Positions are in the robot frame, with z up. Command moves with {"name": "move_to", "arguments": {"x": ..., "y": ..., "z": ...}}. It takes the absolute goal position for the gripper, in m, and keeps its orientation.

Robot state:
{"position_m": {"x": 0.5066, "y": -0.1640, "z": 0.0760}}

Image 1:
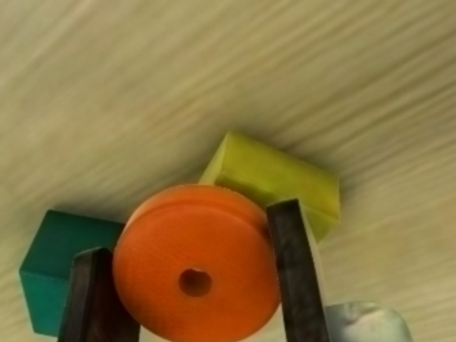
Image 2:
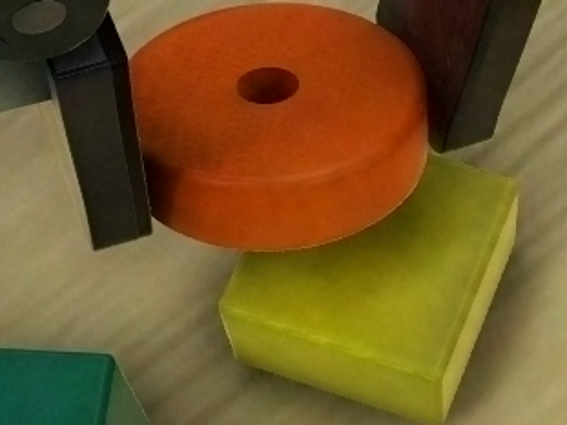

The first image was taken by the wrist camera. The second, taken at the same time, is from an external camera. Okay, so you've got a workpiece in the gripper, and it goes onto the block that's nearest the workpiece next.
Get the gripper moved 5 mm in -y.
{"name": "move_to", "arguments": {"x": 0.5066, "y": -0.1690, "z": 0.0760}}

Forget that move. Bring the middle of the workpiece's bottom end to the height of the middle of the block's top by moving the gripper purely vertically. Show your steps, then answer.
Now at {"x": 0.5066, "y": -0.1640, "z": 0.0760}
Move by {"x": 0.0000, "y": 0.0000, "z": -0.0124}
x: 0.5066 + 0.0000 = 0.5066
y: -0.1640 + 0.0000 = -0.1640
z: 0.0760 - 0.0124 = 0.0636
Final answer: {"name": "move_to", "arguments": {"x": 0.5066, "y": -0.1640, "z": 0.0636}}
